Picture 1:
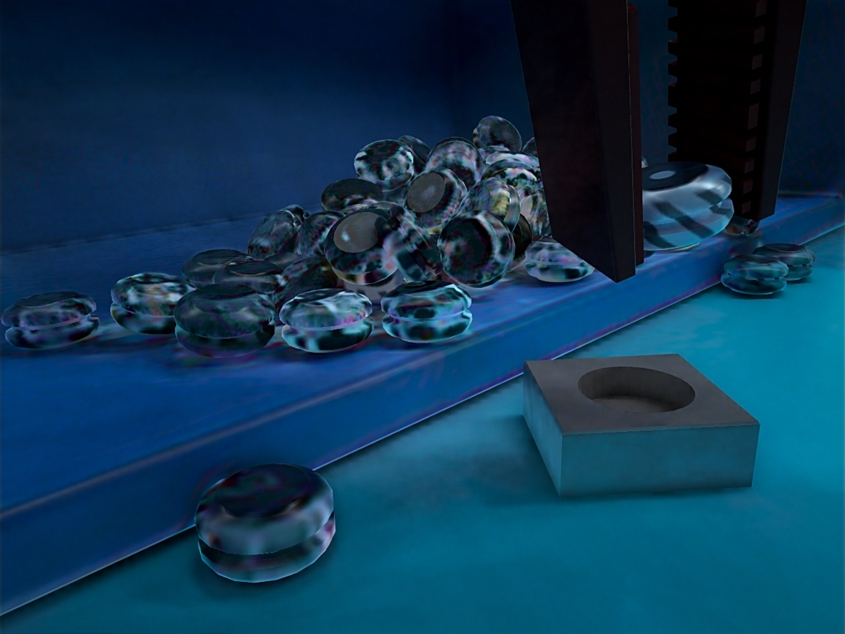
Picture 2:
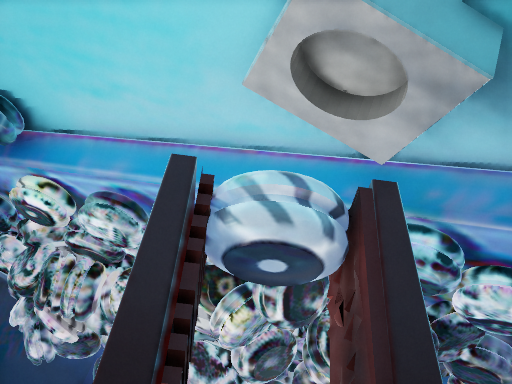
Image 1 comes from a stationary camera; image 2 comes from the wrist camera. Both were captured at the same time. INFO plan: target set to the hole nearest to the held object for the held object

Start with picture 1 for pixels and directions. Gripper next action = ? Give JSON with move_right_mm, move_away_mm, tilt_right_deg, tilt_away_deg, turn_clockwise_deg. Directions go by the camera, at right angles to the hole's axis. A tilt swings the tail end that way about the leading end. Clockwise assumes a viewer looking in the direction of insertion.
{"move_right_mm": -4.2, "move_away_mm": 0.2, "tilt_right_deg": 11, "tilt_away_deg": 11, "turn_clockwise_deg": 0}

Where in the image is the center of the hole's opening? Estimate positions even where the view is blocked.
[635, 387]

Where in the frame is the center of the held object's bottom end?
[669, 235]

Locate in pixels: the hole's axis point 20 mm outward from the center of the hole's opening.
[641, 295]

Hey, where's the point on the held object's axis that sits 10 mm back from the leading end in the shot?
[663, 184]

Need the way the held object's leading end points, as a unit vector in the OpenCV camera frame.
[0.27, 0.87, 0.40]

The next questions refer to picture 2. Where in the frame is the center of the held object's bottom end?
[278, 198]

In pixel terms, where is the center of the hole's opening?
[347, 78]

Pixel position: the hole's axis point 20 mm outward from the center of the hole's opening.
[316, 156]

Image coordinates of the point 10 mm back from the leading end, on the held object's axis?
[273, 254]

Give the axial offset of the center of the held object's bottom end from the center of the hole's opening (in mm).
32.3 mm

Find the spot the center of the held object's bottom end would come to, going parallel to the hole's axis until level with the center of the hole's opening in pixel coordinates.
[334, 62]

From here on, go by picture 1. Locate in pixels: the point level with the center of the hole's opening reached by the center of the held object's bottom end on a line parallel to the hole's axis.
[656, 390]

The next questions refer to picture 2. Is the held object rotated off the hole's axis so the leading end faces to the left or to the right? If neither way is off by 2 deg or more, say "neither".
left

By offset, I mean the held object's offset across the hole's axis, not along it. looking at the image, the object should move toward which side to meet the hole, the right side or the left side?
the right side
